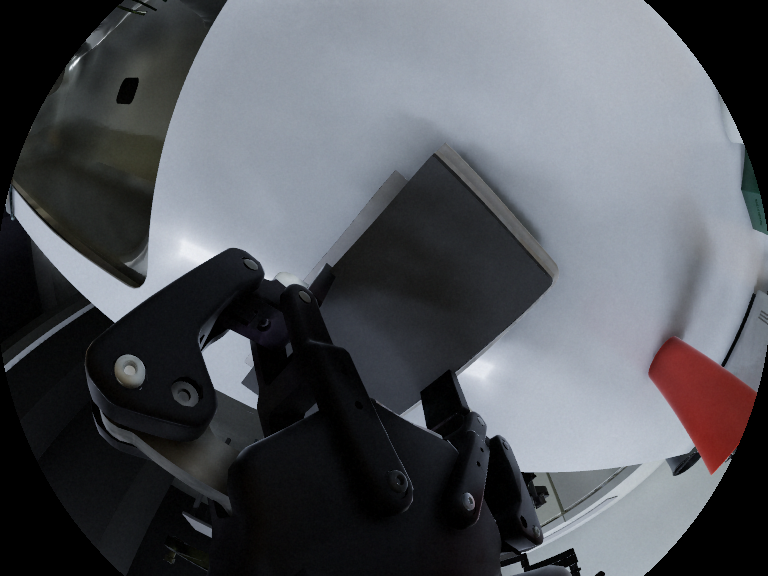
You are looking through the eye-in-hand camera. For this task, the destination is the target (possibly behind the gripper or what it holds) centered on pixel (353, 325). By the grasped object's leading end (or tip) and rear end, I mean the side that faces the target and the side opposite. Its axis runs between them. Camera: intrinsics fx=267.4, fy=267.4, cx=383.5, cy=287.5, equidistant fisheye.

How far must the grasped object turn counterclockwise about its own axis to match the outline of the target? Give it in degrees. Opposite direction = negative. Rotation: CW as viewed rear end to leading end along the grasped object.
0
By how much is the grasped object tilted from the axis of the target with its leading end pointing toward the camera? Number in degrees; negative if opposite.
-1
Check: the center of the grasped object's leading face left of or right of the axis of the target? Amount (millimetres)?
Right, 25.8 mm
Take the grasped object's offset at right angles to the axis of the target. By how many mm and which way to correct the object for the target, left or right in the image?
25.8 mm left
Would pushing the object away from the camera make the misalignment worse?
No
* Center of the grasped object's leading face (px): (397, 328)
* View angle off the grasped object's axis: 30 degrees
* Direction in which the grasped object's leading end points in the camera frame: [0.00, -0.36, 0.93]
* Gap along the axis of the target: 15.2 mm
